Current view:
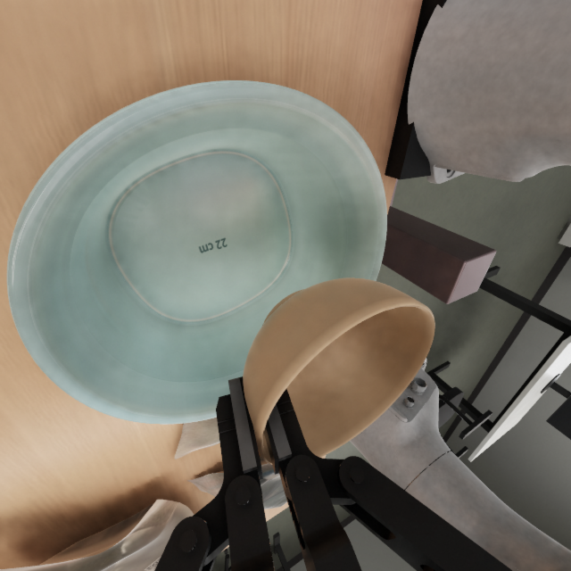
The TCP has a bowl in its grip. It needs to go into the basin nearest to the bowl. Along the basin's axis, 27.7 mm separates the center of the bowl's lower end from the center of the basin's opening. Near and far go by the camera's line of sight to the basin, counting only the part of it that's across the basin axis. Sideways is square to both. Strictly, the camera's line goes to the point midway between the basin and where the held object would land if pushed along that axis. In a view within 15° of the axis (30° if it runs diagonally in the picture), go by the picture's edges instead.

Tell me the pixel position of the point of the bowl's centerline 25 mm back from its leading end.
[321, 351]

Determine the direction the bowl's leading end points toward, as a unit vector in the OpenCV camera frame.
[-0.49, -0.51, 0.70]

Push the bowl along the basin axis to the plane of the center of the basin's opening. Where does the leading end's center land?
[276, 297]

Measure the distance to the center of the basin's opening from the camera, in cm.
18.0 cm

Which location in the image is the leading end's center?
[297, 323]

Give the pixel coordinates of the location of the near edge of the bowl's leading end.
[280, 300]

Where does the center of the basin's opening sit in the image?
[252, 298]

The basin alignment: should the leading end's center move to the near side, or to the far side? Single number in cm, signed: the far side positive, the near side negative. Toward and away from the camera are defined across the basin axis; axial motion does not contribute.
-1.23

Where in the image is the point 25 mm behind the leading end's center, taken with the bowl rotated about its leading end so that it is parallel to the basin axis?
[321, 351]

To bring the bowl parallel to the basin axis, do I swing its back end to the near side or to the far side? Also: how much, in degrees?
1 degree to the near side

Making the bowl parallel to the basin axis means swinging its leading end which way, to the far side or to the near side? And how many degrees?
1 degree to the far side
